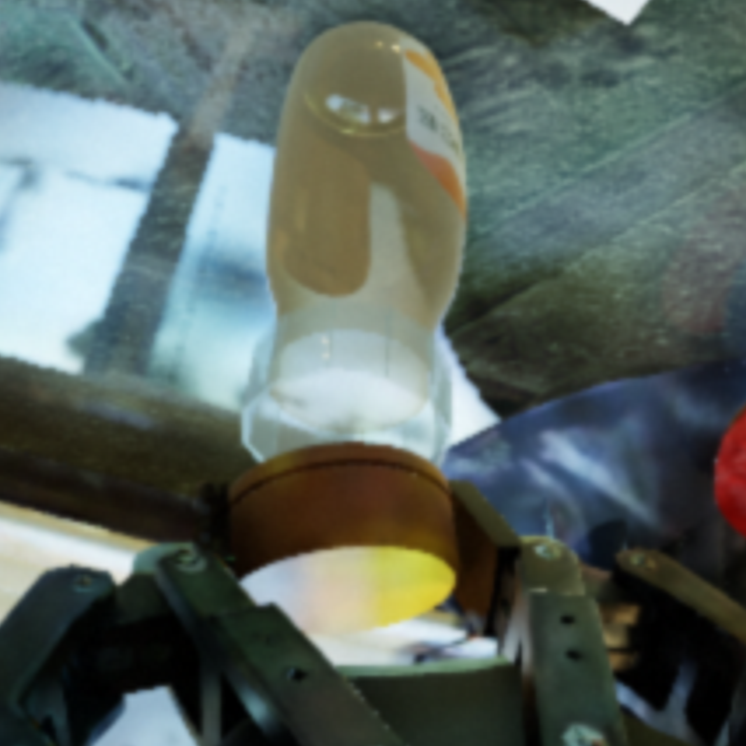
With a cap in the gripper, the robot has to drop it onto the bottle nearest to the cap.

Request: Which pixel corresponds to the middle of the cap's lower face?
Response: [335, 505]
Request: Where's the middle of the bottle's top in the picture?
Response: [345, 439]
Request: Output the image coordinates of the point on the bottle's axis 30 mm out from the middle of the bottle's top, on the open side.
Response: [334, 560]
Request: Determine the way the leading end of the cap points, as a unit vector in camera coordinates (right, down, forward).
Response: [0.00, -0.83, 0.56]
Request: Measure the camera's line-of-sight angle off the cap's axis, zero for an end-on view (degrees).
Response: 59
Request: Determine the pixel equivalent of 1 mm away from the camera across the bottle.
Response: 2.6
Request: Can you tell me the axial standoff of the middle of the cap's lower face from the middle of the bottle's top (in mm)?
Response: 7.8
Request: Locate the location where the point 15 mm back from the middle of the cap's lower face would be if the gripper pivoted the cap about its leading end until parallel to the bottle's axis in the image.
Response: [329, 562]
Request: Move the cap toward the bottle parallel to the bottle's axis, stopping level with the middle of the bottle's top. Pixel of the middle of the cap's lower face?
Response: [338, 477]
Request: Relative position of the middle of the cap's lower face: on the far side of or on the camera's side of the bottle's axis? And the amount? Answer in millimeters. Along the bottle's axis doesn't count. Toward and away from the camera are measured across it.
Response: 15.8 mm to the far side
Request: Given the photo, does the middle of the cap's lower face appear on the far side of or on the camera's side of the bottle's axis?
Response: Far side
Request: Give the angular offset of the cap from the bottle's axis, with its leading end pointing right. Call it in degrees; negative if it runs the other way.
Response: -10
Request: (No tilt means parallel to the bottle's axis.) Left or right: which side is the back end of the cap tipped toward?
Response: Right
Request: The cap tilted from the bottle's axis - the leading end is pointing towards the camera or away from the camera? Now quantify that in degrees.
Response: 1° away
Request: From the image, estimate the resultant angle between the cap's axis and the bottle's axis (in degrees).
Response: 10
